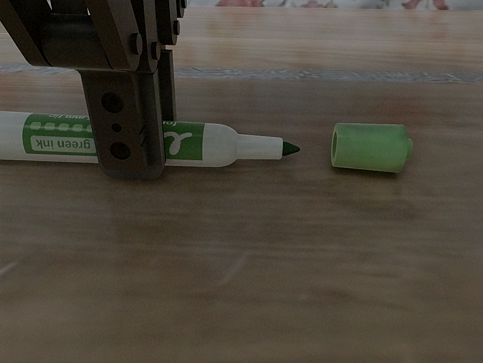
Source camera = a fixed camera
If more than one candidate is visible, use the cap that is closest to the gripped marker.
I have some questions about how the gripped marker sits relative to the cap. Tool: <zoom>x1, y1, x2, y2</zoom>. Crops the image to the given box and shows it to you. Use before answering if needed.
<zoom>190, 90, 370, 270</zoom>
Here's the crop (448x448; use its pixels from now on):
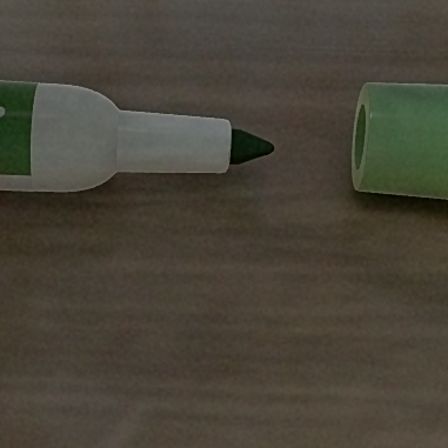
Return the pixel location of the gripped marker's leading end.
x=273, y=148
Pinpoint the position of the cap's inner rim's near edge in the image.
x=365, y=136
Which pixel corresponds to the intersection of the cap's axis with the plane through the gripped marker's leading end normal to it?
x=275, y=131
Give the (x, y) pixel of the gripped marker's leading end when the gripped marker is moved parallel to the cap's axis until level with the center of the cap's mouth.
x=357, y=153
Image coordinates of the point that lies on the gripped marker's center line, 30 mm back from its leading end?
x=71, y=139
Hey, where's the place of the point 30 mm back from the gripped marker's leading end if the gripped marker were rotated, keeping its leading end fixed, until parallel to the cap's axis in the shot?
x=73, y=136
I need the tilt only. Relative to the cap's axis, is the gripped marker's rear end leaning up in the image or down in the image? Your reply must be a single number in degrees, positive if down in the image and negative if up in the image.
1
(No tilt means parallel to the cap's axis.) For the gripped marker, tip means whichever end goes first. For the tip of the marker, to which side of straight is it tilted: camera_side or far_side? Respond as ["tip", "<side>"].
["tip", "far_side"]
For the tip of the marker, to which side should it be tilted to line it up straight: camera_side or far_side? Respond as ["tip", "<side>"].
["tip", "camera_side"]
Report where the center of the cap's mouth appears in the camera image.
x=360, y=136
